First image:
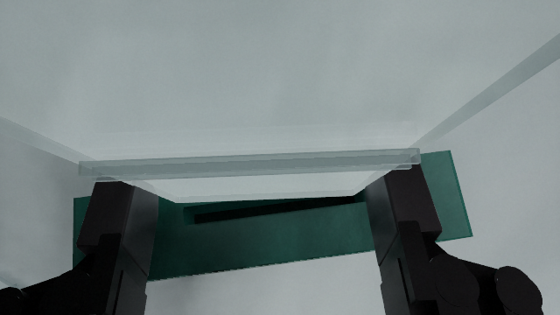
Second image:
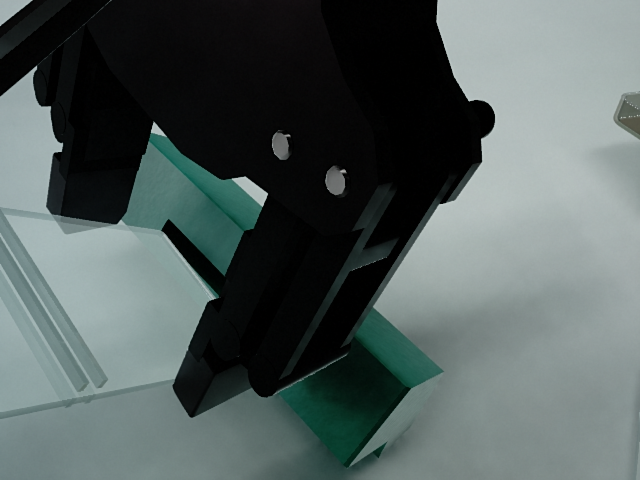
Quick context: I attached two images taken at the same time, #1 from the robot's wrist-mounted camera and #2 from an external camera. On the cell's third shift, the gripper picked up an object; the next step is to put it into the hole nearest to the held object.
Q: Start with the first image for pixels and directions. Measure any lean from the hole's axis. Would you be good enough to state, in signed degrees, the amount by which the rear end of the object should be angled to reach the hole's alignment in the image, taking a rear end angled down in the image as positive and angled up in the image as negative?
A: -4°

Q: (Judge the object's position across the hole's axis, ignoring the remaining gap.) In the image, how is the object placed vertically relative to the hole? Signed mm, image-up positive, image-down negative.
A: +1.5 mm

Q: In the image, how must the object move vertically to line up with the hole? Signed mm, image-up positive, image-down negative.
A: -1.5 mm

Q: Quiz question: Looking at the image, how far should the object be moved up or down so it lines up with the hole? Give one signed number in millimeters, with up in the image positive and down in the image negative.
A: -1.5 mm

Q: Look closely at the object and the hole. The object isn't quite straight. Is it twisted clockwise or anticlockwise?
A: clockwise

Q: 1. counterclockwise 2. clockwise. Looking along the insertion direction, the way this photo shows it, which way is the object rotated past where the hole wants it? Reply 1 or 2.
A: 2

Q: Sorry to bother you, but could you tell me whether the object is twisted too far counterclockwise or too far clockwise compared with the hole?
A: Clockwise

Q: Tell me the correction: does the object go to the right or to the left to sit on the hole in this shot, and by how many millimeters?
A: To the right, 2.9 millimeters
